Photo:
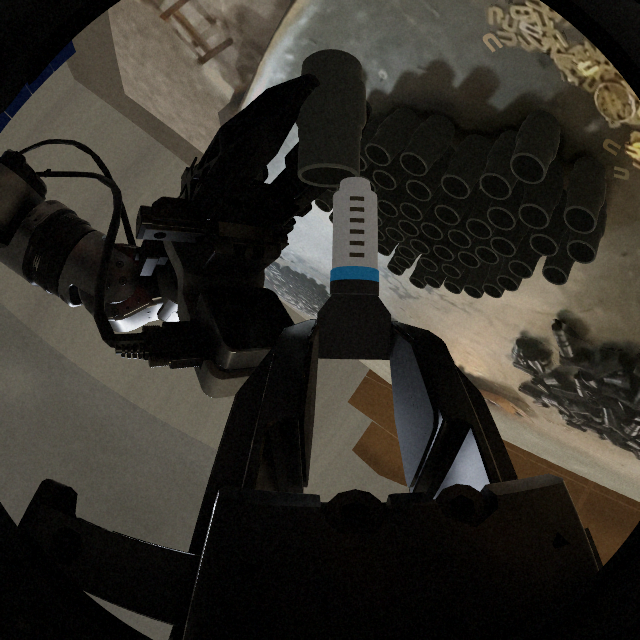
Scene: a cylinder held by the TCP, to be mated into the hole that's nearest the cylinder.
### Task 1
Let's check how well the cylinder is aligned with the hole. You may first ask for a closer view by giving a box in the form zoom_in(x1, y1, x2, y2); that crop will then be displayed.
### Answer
zoom_in(250, 150, 440, 340)
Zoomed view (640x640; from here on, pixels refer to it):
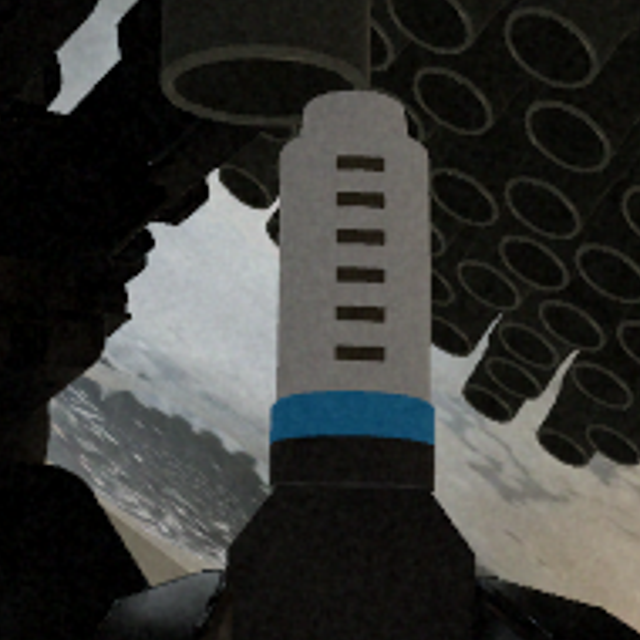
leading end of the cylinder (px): [354, 111]
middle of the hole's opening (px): [264, 93]
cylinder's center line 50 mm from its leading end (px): [349, 617]
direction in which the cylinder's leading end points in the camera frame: [0.02, -1.00, 0.01]
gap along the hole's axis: 2 mm
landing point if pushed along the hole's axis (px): [354, 94]

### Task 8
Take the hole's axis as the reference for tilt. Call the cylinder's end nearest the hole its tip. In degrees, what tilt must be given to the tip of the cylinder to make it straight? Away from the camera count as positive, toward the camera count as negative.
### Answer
-4°
